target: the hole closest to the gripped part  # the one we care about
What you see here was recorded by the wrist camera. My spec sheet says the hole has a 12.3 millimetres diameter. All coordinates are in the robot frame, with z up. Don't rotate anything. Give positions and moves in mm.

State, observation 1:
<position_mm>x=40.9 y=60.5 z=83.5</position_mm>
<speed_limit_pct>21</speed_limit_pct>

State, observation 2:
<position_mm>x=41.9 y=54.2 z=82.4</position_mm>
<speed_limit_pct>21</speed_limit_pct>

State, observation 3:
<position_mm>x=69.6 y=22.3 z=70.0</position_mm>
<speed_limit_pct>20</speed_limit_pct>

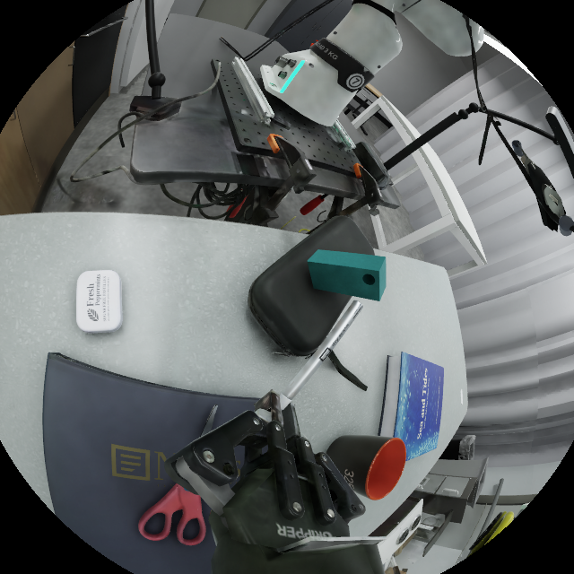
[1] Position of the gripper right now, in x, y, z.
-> x=69.6 y=22.3 z=70.0

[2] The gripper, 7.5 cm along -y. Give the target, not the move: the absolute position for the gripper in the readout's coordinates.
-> x=69.6 y=-52.7 z=70.0
